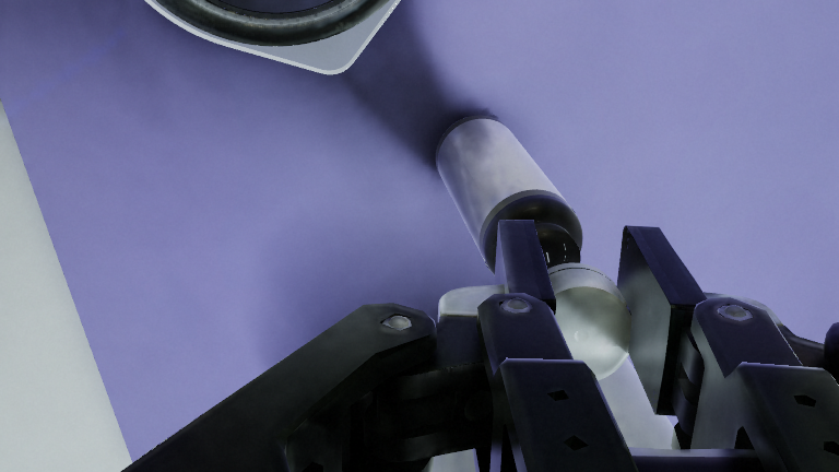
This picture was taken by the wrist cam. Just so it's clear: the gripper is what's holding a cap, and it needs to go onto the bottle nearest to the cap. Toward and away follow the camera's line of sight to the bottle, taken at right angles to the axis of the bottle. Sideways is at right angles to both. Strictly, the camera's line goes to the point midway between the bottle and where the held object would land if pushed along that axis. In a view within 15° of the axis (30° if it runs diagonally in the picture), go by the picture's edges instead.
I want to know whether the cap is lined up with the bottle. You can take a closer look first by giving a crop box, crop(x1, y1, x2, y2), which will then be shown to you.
crop(470, 220, 670, 420)
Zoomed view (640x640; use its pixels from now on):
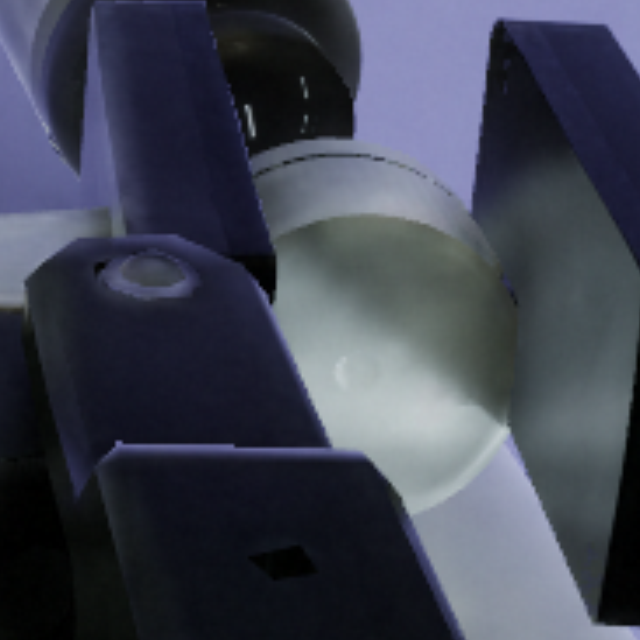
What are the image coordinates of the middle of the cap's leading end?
(323, 291)
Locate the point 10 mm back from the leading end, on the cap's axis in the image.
(349, 351)
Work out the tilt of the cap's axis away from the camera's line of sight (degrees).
24
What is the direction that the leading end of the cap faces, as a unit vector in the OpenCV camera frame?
[0.01, -0.29, 0.96]
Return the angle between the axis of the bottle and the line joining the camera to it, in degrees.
35
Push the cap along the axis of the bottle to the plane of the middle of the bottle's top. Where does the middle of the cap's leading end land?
(253, 179)
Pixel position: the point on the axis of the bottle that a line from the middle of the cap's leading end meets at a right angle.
(316, 252)
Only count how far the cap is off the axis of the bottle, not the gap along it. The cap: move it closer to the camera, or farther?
Closer
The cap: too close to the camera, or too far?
Too far
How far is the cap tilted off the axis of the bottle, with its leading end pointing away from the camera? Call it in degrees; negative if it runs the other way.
15
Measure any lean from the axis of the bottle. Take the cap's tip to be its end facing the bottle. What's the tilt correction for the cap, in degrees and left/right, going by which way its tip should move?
4° left
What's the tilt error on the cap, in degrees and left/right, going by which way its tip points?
4° right
